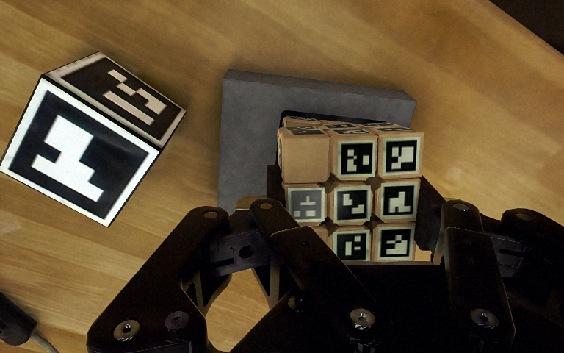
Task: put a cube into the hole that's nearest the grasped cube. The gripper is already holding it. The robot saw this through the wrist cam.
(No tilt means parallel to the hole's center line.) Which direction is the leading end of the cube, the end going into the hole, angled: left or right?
left

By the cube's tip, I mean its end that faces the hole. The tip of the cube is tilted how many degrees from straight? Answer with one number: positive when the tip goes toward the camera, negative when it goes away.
-14°

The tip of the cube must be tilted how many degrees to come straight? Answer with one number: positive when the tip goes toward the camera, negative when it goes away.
+14°
